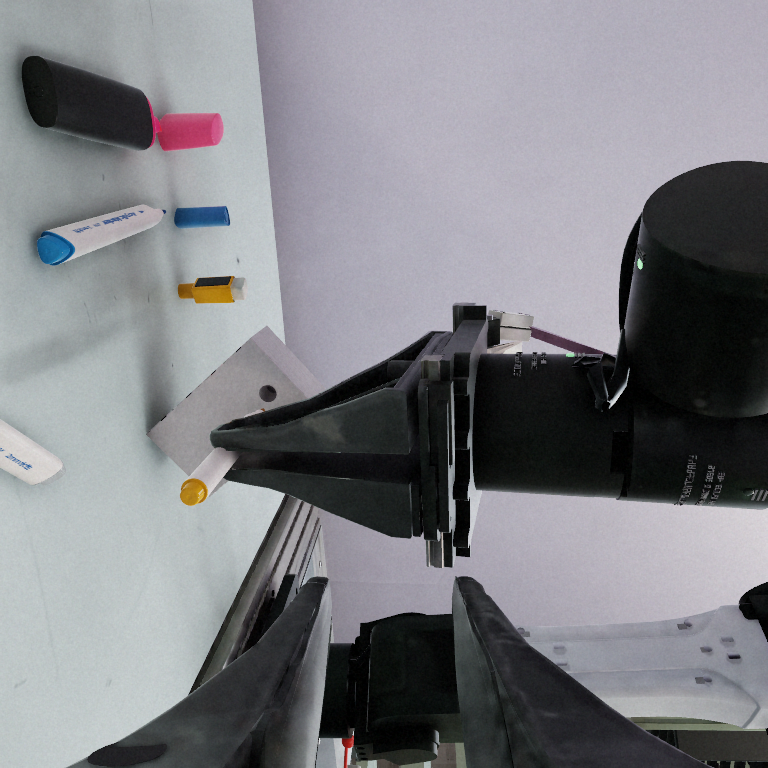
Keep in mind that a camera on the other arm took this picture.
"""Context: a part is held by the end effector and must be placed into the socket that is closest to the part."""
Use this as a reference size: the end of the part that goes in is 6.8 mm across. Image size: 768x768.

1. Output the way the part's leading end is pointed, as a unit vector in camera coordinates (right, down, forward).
[0.08, -0.28, 0.96]
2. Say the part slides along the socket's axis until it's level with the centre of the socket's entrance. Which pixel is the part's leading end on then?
(273, 397)
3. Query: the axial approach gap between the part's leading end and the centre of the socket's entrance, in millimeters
20
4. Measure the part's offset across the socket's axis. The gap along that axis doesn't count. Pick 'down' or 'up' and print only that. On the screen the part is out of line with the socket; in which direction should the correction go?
up
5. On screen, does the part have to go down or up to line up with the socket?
Up
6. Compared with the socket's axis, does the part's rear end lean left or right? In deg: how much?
1° left
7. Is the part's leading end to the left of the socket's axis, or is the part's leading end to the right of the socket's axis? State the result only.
right
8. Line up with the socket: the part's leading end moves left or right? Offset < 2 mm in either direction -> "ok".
left
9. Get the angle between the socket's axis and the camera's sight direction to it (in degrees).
23
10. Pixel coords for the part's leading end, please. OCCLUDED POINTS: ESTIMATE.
(263, 410)
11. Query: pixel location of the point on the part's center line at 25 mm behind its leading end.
(247, 429)
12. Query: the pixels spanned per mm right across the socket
2.0
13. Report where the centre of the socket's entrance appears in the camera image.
(267, 393)
